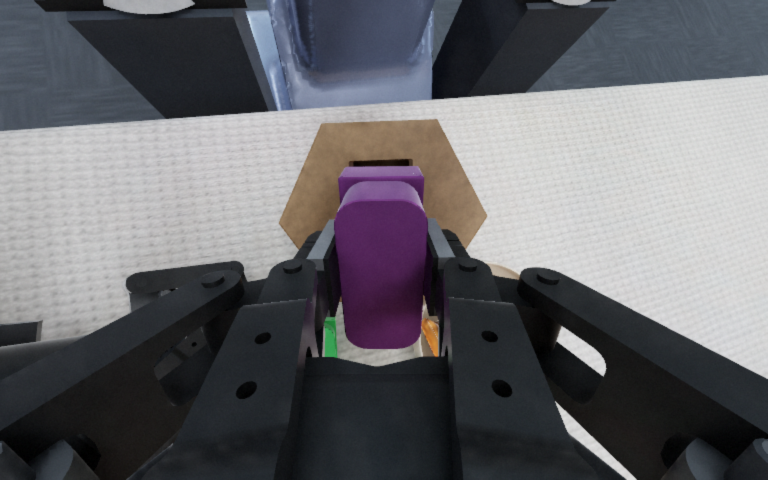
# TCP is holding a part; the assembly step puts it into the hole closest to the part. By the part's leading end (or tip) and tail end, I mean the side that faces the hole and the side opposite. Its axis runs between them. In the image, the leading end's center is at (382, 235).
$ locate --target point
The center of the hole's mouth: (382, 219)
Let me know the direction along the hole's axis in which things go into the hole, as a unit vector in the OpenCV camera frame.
[0.00, -0.29, 0.96]

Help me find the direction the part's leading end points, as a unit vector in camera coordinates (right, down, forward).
[0.00, -0.45, 0.89]

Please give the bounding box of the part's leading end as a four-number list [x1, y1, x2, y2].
[344, 165, 419, 289]

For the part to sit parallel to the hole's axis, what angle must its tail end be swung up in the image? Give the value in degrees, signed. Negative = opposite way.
+10

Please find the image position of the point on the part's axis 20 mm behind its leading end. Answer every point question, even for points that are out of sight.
(382, 256)

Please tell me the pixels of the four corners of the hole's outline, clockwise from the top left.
(348, 161), (412, 158), (413, 271), (356, 273)

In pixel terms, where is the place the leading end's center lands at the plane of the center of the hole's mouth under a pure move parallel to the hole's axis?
(382, 219)

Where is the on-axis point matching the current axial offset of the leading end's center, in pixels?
(382, 235)

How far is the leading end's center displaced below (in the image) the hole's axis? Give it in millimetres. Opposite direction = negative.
-0.1

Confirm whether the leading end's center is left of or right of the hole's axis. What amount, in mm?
0.1 mm right

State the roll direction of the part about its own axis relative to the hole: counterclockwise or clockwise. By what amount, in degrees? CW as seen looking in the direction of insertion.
1° clockwise
